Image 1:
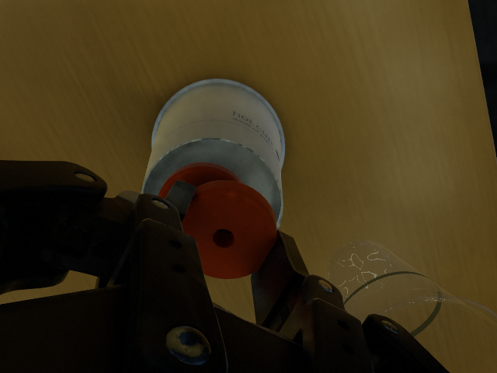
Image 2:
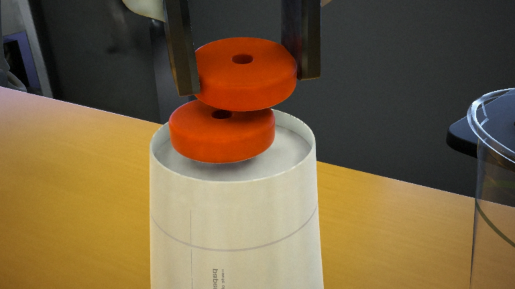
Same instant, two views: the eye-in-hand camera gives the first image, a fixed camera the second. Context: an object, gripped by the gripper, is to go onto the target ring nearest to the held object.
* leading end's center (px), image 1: [226, 224]
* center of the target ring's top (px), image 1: [203, 213]
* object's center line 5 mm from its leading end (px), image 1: [225, 231]
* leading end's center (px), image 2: [242, 83]
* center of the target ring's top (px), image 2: [222, 113]
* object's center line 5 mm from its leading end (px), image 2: [242, 71]
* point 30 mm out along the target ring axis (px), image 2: [217, 27]
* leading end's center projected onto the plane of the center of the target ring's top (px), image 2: [243, 107]
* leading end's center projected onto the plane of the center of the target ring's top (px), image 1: [226, 215]

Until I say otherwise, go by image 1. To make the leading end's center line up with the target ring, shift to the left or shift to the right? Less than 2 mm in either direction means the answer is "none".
left

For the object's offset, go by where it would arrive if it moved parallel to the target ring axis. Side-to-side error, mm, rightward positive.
9.4 mm

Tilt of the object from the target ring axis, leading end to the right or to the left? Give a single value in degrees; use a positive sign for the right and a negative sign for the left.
5

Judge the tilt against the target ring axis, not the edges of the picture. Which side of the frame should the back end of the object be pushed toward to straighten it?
Right

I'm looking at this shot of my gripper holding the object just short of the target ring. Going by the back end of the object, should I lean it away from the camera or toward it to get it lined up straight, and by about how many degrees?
Toward the camera, 8°

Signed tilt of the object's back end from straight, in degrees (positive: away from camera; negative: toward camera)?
+8°

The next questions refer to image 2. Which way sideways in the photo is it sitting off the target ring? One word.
right
